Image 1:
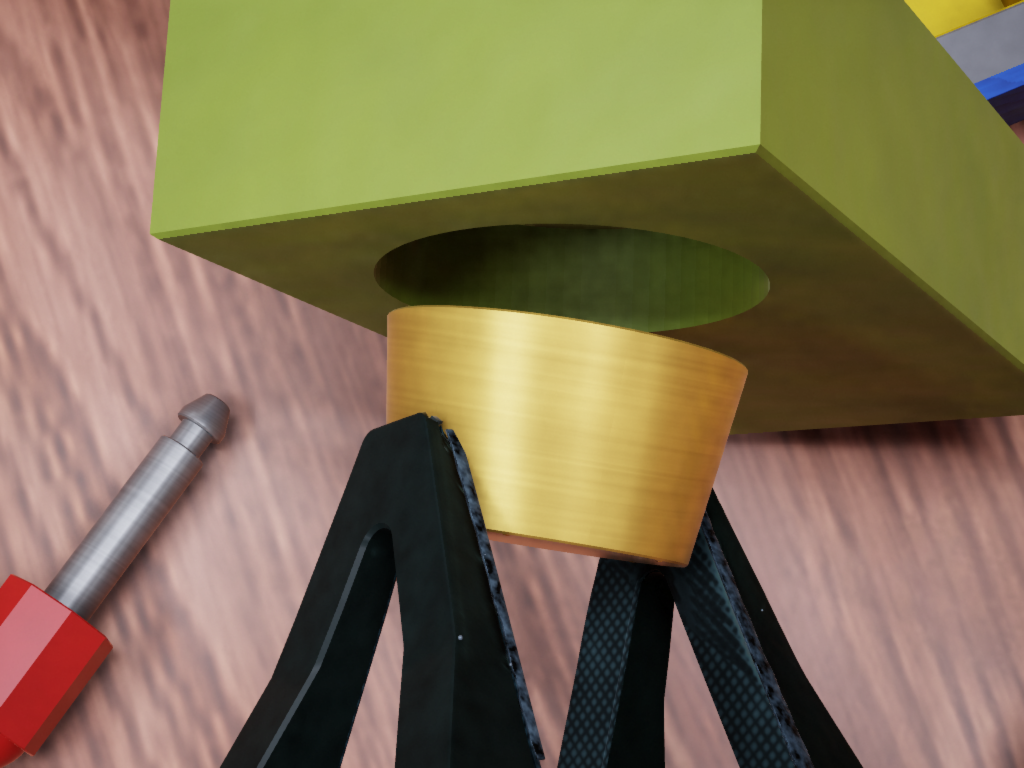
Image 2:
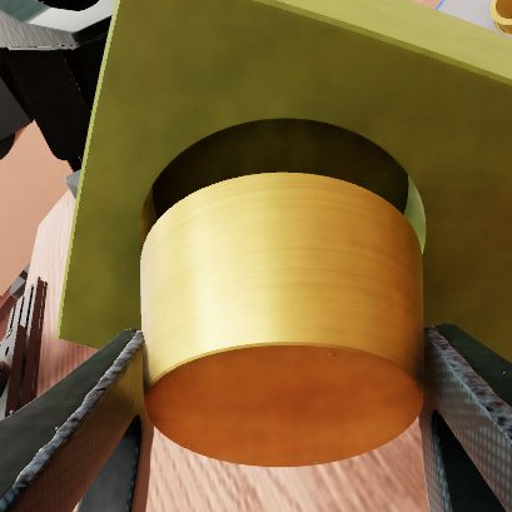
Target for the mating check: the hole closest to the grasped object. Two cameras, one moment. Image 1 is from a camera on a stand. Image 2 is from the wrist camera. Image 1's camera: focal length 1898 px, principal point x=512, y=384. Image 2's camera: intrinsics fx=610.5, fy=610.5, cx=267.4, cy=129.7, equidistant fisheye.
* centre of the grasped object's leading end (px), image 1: x=567, y=343
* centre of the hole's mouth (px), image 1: x=571, y=284
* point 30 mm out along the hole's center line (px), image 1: x=563, y=495
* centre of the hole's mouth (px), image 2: x=283, y=248
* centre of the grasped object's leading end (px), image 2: x=281, y=277
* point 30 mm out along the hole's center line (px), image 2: x=287, y=368
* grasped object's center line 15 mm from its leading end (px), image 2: x=282, y=347
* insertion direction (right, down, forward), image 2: [-0.01, -0.46, 0.89]
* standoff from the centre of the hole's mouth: 8.6 mm
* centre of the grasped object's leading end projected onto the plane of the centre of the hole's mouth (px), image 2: x=280, y=247
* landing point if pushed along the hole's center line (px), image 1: x=569, y=283

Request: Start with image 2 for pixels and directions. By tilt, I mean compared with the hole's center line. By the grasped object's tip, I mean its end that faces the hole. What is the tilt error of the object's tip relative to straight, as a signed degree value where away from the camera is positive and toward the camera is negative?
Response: -9°

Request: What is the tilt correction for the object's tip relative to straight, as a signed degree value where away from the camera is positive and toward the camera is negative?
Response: +9°

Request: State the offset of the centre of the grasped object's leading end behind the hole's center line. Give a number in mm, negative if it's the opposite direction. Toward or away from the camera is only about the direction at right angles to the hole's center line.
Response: -0.2

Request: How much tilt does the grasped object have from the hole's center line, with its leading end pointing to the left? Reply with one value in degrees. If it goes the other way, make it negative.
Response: -1

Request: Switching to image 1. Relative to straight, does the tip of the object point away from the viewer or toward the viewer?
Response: toward

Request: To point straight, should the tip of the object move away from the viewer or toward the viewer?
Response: away
